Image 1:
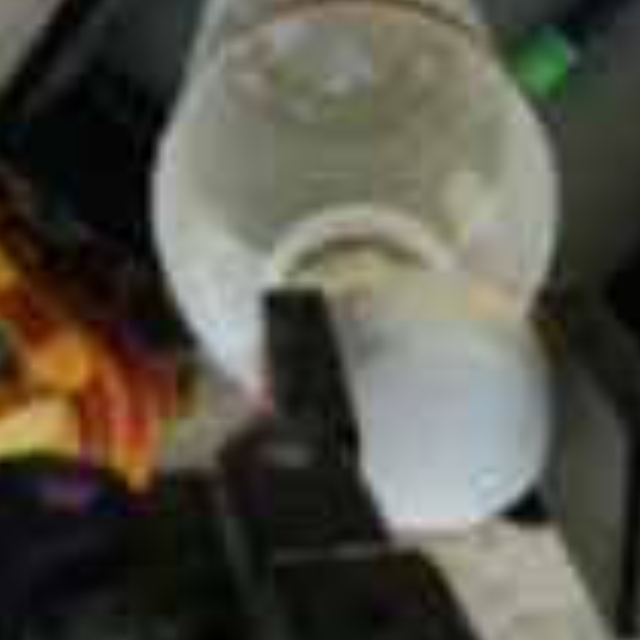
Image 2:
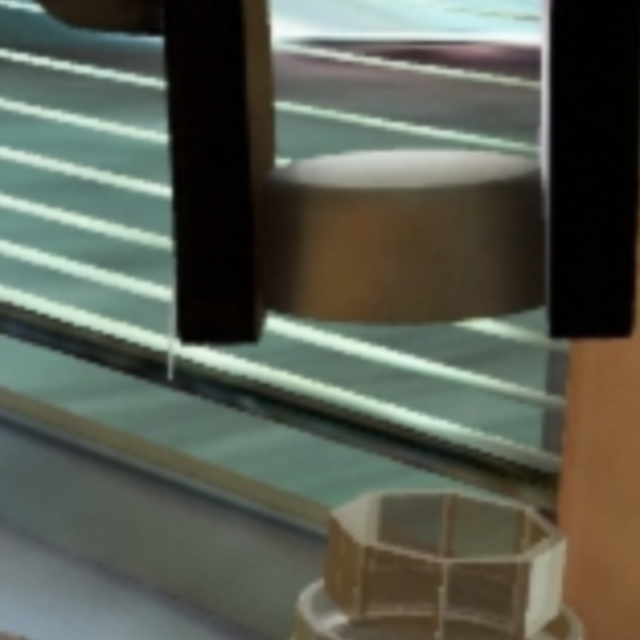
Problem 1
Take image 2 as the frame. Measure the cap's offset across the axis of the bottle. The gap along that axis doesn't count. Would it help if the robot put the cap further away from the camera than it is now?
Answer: Yes
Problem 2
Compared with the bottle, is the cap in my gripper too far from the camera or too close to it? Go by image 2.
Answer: It's too close to the camera.
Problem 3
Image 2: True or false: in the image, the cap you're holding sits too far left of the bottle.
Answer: True
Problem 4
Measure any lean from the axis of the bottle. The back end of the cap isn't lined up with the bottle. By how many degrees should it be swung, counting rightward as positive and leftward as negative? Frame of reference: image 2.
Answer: +5°
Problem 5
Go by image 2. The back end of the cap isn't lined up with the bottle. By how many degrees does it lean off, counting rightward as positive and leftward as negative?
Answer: -5°
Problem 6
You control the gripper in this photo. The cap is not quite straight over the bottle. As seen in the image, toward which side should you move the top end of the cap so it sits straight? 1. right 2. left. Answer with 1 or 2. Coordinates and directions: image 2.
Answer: 1
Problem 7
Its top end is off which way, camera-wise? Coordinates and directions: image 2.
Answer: Away from the camera.
